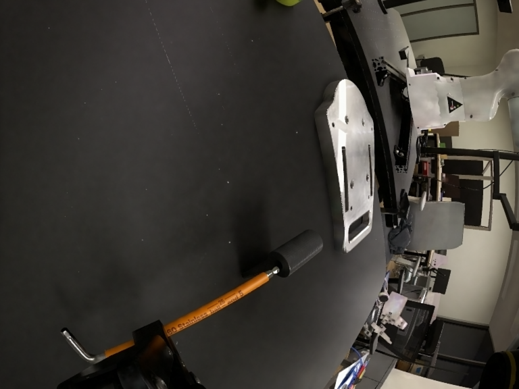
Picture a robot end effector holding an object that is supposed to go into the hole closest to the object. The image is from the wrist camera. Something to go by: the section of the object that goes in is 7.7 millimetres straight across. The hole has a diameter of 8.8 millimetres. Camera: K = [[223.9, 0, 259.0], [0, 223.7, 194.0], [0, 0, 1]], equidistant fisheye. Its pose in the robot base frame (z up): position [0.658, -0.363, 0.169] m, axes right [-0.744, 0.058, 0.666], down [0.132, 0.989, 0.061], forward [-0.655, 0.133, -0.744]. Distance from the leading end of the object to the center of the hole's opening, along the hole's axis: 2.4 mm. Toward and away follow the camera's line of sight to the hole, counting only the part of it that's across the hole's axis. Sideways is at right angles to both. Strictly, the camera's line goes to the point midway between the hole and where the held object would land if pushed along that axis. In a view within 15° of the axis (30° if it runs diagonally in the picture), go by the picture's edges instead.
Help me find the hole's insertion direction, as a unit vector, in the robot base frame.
[-0.99, -0.14, 0.00]

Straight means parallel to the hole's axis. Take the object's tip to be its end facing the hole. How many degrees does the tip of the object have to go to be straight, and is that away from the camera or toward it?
10°, away from the camera

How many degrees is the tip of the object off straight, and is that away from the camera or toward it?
10°, toward the camera

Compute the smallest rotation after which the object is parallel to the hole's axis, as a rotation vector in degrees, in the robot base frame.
[1, -8, -5]

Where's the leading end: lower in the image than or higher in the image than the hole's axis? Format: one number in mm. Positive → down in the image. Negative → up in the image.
2.2
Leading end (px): [277, 268]
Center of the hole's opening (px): [278, 264]
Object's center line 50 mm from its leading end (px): [221, 302]
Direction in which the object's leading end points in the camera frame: [0.80, -0.34, 0.50]
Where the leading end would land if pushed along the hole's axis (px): [279, 267]
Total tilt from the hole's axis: 10°
